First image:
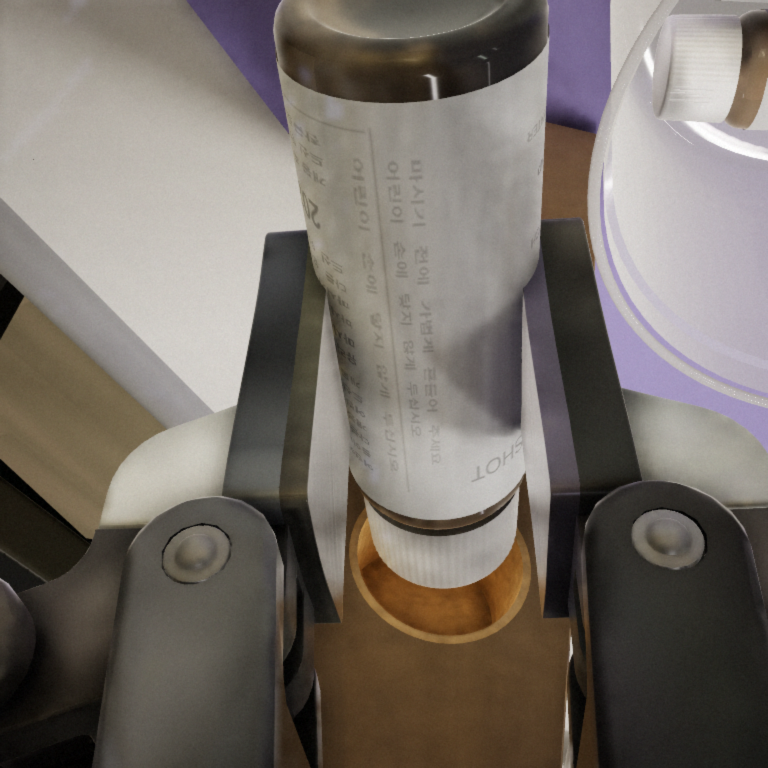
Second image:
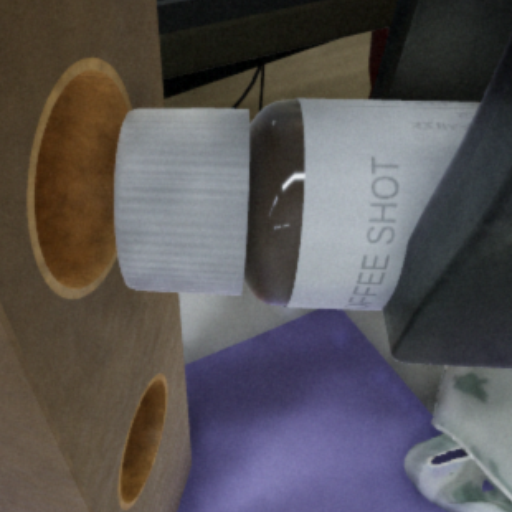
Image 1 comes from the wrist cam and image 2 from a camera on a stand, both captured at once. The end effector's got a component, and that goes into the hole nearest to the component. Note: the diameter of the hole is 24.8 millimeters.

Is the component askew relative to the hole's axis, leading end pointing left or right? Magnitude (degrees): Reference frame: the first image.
right, 13.5°
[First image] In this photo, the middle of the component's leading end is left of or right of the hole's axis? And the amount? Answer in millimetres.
left, 1 mm
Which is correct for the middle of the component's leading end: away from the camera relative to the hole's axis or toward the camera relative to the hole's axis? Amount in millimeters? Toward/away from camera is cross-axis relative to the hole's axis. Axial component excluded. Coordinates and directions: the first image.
away, 2 mm
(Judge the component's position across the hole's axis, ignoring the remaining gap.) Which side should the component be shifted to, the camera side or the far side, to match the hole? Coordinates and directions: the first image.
The camera side, 2 mm.
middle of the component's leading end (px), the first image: [443, 528]
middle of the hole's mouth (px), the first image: [440, 556]
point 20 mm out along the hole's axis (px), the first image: [469, 479]
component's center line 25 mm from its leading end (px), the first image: [435, 412]
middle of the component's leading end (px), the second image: [130, 201]
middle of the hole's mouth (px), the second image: [93, 184]
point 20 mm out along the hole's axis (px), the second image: [261, 211]
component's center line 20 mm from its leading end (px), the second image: [298, 206]
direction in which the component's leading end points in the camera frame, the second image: [-1.00, -0.03, 0.03]
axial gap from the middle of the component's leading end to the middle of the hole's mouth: 4 mm
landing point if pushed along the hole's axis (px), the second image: [98, 196]
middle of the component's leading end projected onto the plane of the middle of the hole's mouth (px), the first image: [438, 542]
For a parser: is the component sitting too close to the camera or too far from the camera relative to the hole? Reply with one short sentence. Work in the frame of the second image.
It is too far from the camera.
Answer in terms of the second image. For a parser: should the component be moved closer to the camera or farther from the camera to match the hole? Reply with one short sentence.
It should be moved closer to the camera.
